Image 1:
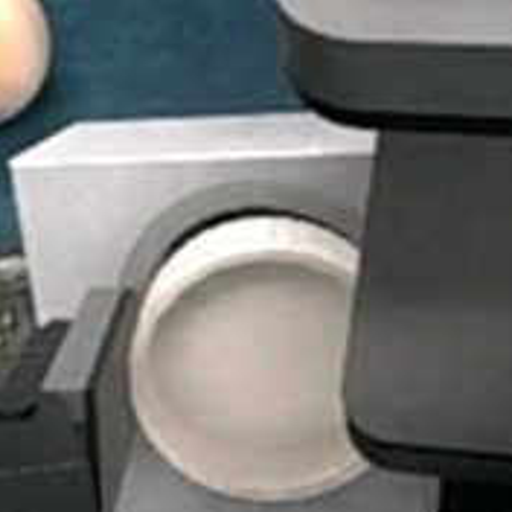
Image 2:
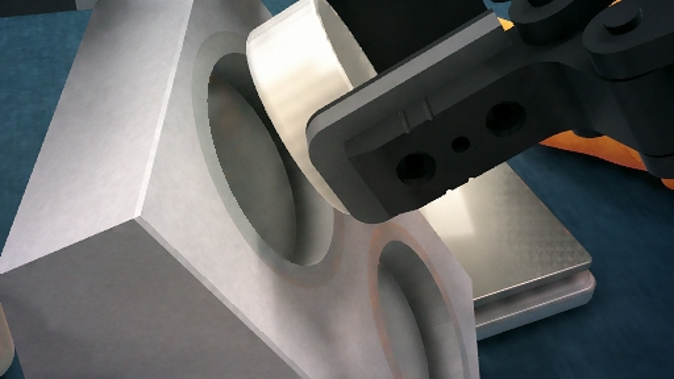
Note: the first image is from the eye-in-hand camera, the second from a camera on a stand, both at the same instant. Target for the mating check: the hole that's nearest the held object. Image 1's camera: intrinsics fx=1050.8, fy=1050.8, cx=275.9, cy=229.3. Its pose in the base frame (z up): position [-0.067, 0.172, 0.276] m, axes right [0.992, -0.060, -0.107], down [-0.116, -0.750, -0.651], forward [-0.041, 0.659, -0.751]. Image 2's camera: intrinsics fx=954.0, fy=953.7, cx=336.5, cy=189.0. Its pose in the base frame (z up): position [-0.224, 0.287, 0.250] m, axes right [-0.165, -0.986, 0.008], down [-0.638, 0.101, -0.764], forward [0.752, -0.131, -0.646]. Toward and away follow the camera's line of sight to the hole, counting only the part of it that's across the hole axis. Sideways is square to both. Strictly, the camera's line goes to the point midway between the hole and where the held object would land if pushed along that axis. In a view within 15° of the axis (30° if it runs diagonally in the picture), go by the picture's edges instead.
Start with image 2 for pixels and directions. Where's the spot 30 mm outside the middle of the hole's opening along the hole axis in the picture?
[412, 100]

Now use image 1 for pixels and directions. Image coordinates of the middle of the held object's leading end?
[270, 336]

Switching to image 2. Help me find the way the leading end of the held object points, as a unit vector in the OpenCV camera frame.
[-0.85, 0.47, 0.22]

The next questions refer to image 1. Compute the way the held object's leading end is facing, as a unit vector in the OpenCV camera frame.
[0.01, -0.32, 0.95]

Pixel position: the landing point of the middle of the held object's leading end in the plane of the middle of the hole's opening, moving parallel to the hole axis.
[280, 317]

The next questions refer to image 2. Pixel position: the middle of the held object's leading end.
[300, 125]

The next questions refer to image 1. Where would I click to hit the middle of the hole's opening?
[268, 335]

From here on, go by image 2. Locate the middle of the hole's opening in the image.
[276, 157]

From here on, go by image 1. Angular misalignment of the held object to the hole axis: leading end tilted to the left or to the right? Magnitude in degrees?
11 degrees left

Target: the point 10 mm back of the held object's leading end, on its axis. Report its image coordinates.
[269, 363]

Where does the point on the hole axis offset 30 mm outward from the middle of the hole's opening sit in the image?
[220, 422]

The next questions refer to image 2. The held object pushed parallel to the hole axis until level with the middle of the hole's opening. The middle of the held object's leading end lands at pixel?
[268, 139]

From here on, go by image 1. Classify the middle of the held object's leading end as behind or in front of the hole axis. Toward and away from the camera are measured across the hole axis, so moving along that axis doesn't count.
in front

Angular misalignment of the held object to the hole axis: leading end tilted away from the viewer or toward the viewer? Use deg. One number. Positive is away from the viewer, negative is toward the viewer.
6

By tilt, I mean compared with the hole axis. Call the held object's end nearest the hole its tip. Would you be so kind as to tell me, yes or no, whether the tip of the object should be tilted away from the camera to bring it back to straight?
No

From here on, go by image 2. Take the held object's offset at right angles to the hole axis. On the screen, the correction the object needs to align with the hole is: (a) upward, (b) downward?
(b) downward

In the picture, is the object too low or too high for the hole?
It's too high in the picture.
